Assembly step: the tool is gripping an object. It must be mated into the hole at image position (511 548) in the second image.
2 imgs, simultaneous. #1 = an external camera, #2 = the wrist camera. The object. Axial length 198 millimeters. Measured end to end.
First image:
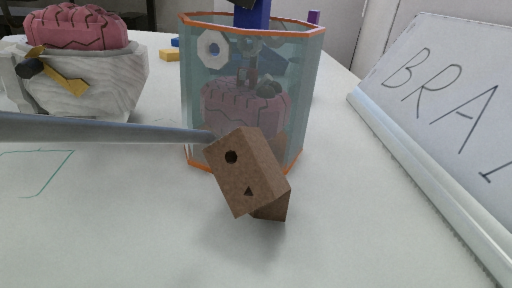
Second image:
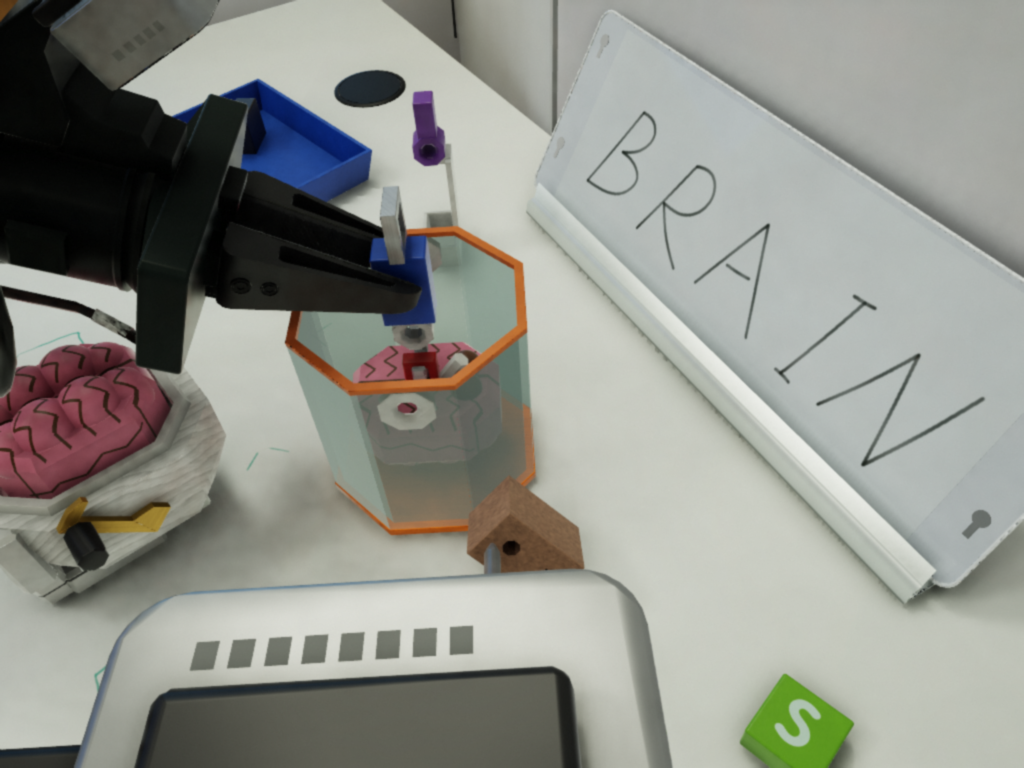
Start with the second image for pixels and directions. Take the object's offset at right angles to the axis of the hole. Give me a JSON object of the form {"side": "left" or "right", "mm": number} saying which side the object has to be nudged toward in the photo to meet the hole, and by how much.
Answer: {"side": "right", "mm": 7}
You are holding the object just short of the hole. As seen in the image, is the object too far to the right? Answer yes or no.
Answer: No
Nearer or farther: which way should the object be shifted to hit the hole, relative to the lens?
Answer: Farther
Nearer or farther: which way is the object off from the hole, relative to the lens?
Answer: Nearer
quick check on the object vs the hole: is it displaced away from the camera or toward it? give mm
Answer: toward the camera, 8 mm
